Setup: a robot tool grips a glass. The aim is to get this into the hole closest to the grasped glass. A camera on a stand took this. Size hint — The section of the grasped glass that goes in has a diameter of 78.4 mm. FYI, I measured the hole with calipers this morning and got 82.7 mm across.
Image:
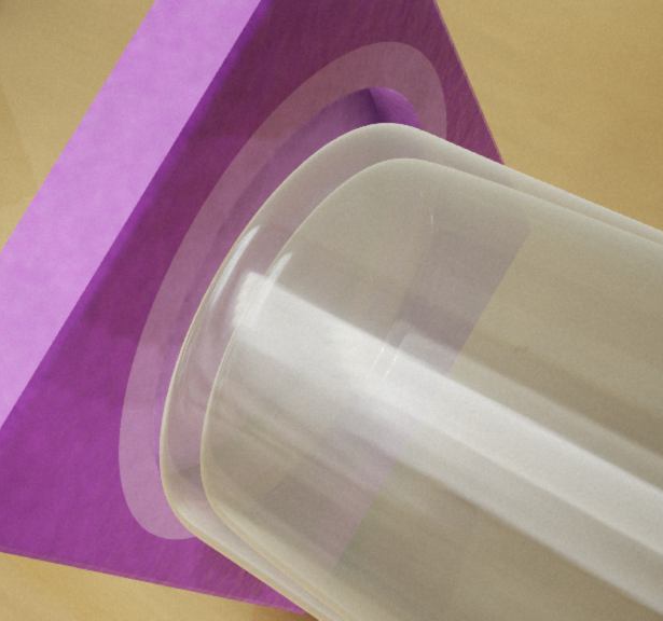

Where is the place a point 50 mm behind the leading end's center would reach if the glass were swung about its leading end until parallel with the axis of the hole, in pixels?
(550, 466)

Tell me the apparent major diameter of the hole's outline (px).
459 px

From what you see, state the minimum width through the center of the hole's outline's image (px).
184 px

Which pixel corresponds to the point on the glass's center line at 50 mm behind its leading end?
(550, 465)

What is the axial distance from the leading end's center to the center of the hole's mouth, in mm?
5.7 mm

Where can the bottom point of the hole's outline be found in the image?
(192, 502)

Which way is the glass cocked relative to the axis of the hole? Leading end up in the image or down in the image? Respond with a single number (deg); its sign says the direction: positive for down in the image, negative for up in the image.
0

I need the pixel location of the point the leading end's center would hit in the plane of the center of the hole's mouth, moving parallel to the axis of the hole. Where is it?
(266, 310)

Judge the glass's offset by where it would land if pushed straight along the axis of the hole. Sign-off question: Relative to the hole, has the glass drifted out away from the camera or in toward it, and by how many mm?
In toward the camera, 11.4 mm

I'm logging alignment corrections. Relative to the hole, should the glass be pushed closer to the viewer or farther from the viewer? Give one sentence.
It should be pushed farther from the viewer.

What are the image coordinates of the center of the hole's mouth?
(301, 302)

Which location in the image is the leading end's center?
(293, 325)

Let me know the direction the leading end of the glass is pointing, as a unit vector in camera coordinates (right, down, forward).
[-0.79, -0.43, 0.43]

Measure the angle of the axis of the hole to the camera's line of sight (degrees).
67°

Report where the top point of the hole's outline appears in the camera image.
(410, 101)
